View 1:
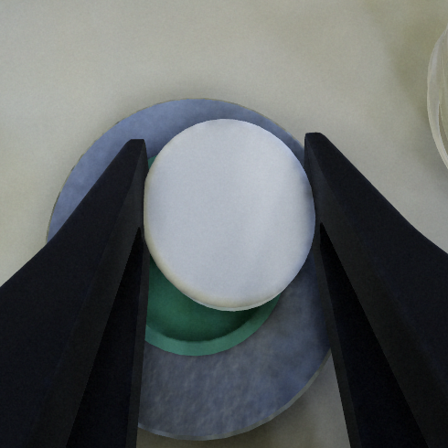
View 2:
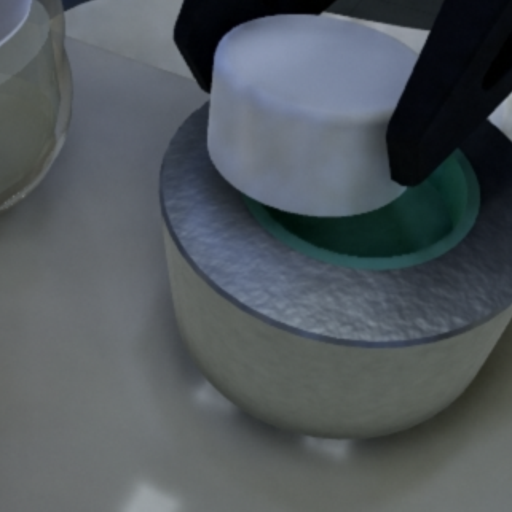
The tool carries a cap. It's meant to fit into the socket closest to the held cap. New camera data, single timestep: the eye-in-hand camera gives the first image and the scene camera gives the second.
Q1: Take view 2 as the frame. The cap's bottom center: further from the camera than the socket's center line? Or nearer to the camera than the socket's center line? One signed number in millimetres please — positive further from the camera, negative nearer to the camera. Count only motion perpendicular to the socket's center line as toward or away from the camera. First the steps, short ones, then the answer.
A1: Bottom at (312, 146), socket at (361, 173)
Gap along the axis ≈ 3.4 mm
Pushed straight in, it lands at (309, 164)
Its miss has a component of 0.5 px further from the camera
Scale that way ≈ 4.39 px/mm
Offset = 0.5 / 4.39 = 0.1 mm
Answer: +0.1
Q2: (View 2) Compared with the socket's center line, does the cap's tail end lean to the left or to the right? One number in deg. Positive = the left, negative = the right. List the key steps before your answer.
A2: Bottom at (312, 146)
10 mm back along its center line: (322, 88)
If it were straight, that would be at (319, 90)
The difference has a component of 2.3 px to the right
At about 7.3 px/mm, that's 2.3 / 7.3 = 0.3 mm
Its tail end leans asin(0.3 / 10) = 2° that way, so its bottom points to the left
Answer: -2
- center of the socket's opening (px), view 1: (192, 240)
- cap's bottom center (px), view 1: (227, 217)
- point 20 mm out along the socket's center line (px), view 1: (184, 214)
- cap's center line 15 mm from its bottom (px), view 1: (226, 204)
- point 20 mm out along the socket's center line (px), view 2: (383, 59)
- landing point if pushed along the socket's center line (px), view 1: (228, 222)
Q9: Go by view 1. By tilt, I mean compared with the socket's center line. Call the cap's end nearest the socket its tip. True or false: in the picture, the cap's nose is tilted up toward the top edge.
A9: True
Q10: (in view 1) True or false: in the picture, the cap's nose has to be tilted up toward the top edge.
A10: False
